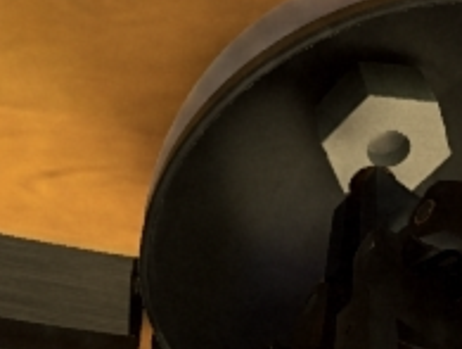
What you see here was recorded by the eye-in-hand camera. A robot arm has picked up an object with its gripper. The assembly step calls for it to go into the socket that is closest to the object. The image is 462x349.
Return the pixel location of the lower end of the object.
(372, 183)
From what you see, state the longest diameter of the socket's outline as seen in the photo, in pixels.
45
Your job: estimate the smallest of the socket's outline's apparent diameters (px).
35
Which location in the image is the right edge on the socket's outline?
(410, 142)
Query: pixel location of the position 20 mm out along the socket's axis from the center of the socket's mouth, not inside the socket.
(401, 185)
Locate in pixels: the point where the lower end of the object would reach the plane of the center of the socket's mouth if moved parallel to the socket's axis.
(360, 142)
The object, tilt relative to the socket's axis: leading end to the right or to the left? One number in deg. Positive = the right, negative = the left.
0
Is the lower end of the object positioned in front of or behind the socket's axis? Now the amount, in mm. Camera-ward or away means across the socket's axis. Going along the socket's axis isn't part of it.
6.9 mm in front
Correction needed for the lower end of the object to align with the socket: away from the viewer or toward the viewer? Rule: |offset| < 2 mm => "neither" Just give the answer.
Away
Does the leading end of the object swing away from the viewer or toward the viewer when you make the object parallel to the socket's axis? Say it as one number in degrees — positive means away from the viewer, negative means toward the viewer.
0
